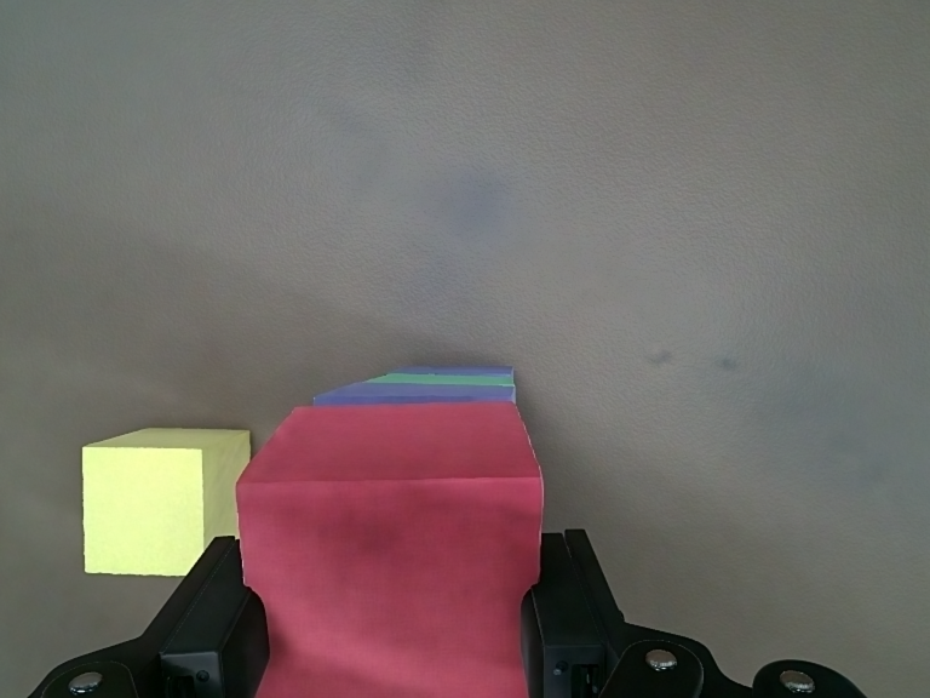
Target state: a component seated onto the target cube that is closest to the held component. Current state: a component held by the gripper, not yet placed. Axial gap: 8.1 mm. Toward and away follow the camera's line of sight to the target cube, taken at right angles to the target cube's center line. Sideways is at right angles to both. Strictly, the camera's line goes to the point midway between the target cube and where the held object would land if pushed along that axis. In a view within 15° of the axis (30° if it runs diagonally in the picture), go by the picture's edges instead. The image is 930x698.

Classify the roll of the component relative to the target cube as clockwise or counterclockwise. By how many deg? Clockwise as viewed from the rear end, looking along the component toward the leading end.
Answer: Counterclockwise, 1.1°
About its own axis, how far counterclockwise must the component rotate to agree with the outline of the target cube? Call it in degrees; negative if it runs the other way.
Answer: -1.1
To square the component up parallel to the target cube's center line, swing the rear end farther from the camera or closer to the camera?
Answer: Closer
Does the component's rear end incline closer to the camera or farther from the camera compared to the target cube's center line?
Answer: Farther
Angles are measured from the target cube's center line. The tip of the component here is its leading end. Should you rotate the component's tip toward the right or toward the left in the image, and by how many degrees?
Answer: Toward the right, 9.9°
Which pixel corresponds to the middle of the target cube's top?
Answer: [411, 497]
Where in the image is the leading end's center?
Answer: [407, 505]
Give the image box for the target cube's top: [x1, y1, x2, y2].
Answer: [311, 393, 513, 603]
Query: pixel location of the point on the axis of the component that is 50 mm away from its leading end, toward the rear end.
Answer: [397, 600]
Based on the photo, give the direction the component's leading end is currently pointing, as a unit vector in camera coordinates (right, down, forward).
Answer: [-0.04, -0.18, 0.98]
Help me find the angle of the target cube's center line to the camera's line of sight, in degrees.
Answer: 16.1°
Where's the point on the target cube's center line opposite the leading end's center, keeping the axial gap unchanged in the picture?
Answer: [406, 504]
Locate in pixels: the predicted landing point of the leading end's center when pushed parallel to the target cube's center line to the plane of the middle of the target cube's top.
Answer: [411, 498]
